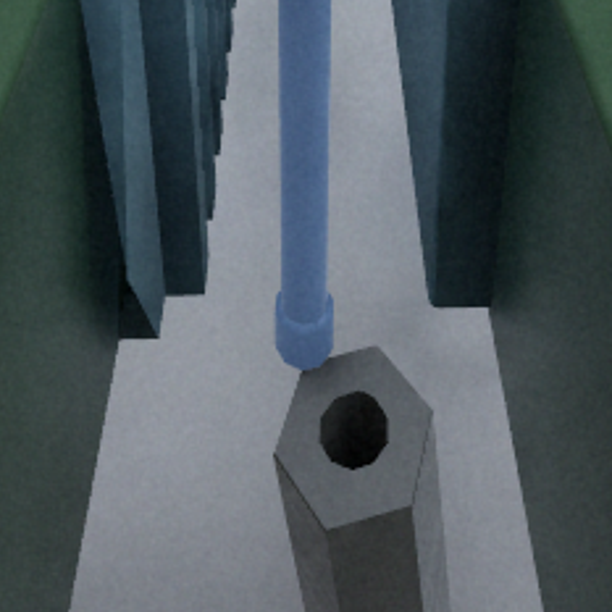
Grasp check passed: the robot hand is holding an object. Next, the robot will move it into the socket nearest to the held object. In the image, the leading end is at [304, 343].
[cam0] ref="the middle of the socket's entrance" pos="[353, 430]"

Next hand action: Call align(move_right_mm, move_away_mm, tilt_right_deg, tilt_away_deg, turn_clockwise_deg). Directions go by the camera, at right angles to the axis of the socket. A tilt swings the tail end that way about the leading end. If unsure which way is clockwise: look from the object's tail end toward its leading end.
align(4.3, -10.0, -5, 1, 0)

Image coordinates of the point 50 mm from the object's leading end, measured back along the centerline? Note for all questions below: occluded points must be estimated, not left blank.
[298, 44]

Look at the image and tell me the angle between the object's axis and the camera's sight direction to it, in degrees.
29.9°

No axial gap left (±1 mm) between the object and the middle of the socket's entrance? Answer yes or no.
yes

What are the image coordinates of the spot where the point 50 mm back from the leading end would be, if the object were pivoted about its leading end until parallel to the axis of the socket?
[253, 43]

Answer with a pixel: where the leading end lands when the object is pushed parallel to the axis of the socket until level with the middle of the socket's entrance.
[305, 348]
